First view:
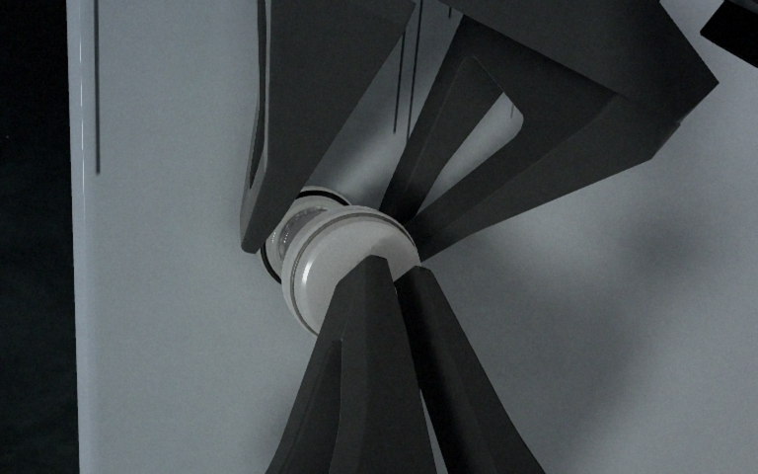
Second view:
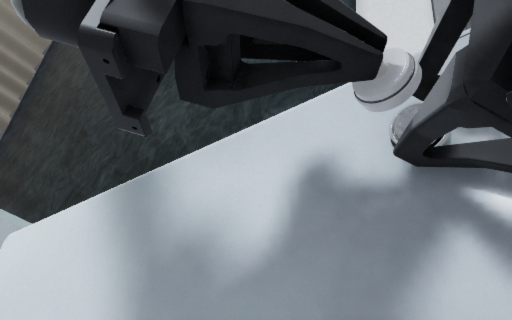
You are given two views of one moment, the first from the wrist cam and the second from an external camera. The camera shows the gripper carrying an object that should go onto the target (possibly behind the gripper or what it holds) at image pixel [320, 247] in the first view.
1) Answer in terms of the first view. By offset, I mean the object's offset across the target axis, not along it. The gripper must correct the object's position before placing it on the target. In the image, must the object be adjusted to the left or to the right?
To the right
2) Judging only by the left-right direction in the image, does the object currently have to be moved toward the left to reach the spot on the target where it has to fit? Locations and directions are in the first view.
No
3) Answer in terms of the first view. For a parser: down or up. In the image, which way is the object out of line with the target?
up
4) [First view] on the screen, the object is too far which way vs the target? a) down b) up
b
